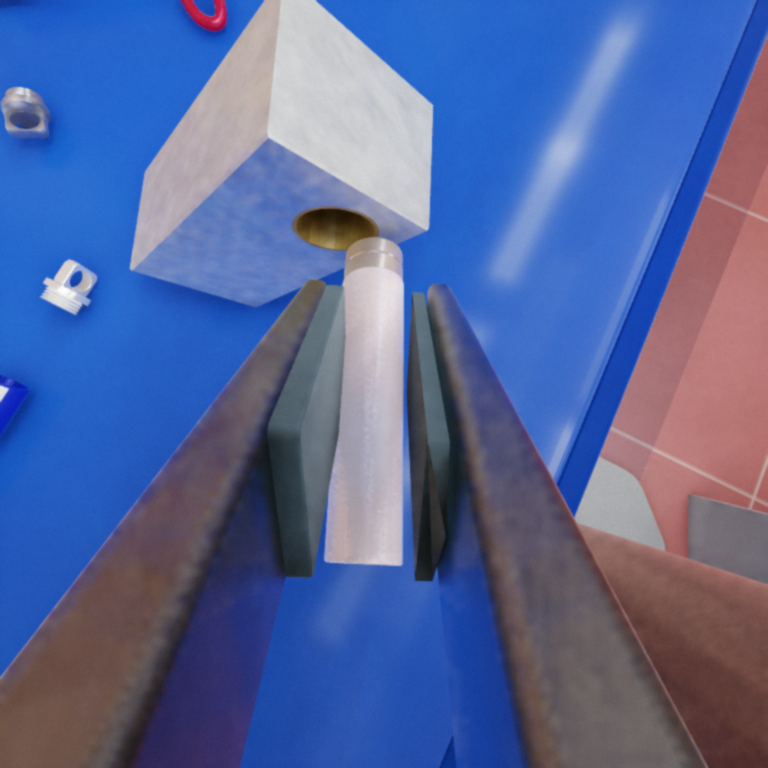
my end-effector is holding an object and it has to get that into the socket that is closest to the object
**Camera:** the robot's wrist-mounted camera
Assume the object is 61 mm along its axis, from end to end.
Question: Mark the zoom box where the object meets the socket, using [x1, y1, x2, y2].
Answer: [210, 140, 580, 510]
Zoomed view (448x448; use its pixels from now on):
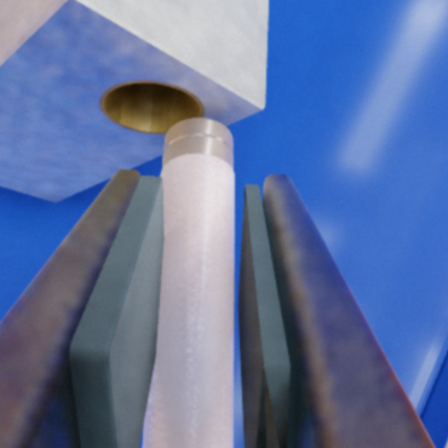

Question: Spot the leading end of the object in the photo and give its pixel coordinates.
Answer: [199, 134]

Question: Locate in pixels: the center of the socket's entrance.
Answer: [152, 109]

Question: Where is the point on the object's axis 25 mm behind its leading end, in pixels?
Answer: [190, 263]

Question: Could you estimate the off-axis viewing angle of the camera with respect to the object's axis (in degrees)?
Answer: 51

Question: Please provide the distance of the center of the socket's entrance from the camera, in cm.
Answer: 9.8 cm

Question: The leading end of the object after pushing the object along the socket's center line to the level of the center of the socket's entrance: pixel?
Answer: [200, 120]

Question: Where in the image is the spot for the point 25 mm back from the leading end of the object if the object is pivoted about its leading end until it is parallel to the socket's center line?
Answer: [191, 274]

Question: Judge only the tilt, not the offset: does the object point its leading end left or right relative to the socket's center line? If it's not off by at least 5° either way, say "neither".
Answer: neither

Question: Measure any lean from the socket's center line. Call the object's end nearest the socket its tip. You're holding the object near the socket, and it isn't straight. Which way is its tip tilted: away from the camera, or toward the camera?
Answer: away

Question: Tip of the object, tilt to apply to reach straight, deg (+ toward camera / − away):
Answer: 13°

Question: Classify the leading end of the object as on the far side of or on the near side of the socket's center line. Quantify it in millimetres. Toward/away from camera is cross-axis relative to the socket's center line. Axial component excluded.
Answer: 2.2 mm to the far side

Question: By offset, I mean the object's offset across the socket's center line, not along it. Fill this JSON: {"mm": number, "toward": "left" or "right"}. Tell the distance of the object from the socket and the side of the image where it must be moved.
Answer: {"mm": 8.3, "toward": "left"}

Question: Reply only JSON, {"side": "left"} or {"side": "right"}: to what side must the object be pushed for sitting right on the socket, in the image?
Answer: {"side": "left"}

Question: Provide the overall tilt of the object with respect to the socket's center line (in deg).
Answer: 13
